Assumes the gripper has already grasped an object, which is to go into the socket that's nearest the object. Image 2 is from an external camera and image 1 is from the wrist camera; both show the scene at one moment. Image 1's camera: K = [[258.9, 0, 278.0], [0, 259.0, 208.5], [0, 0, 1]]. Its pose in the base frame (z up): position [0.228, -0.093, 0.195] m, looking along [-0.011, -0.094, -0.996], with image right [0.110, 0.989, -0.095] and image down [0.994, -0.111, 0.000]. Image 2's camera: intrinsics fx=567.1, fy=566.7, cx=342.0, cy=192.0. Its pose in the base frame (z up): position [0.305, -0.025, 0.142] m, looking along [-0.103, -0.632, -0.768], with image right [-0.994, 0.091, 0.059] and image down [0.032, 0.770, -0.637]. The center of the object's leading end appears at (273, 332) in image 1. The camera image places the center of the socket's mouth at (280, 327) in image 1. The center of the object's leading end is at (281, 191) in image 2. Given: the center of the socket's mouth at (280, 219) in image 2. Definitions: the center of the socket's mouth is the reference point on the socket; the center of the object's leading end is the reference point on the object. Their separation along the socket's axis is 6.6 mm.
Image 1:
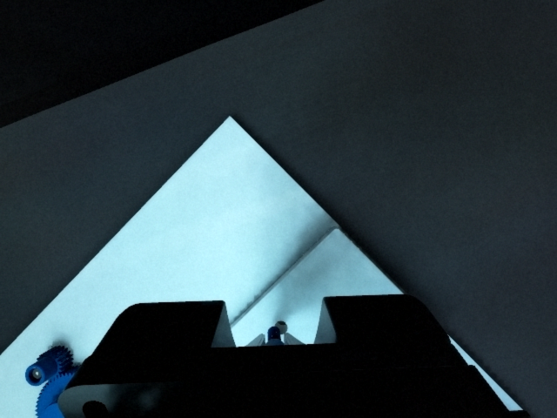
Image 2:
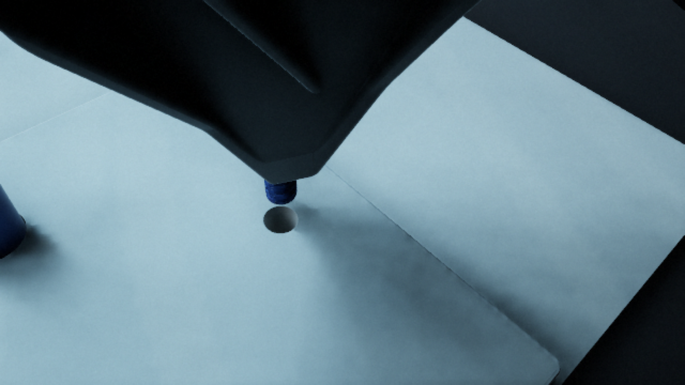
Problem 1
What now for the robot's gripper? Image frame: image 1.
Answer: Tilt the object's rear end 8° left, pivoting on its leading end. Move the object 4 mm right and 1 mm closer to the camera. Then guide it straight in.

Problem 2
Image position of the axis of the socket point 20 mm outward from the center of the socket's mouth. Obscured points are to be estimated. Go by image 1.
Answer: (278, 342)

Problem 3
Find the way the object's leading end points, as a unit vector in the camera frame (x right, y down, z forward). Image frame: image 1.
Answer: [-0.04, -0.01, 1.00]

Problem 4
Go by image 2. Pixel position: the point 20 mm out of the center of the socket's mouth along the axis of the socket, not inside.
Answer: (278, 169)

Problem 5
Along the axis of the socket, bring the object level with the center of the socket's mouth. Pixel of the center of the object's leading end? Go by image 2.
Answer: (281, 207)

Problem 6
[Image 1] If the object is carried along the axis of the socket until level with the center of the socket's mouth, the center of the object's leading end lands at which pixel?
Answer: (274, 327)
